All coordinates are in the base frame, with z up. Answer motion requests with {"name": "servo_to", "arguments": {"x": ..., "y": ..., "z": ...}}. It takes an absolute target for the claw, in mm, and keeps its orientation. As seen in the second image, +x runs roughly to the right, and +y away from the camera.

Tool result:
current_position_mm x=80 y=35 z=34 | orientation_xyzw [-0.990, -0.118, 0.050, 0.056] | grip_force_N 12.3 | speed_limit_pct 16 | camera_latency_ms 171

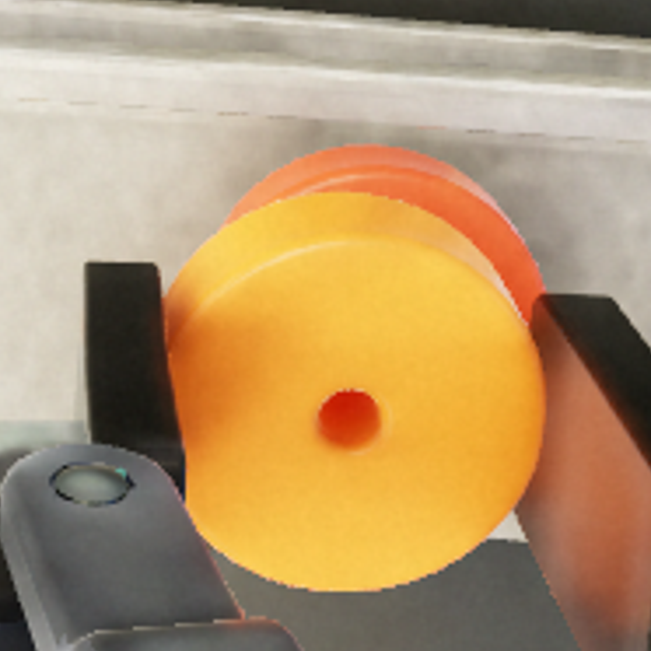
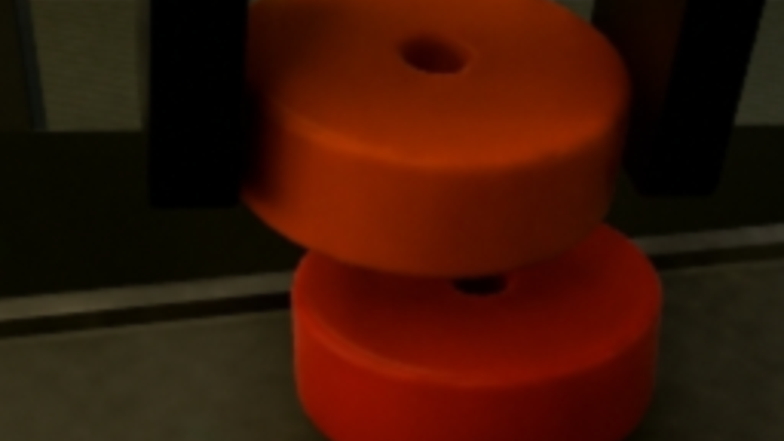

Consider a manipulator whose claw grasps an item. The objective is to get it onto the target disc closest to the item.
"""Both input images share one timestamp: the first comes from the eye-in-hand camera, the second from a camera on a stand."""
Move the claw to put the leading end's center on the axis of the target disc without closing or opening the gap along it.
{"name": "servo_to", "arguments": {"x": 85, "y": 35, "z": 34}}
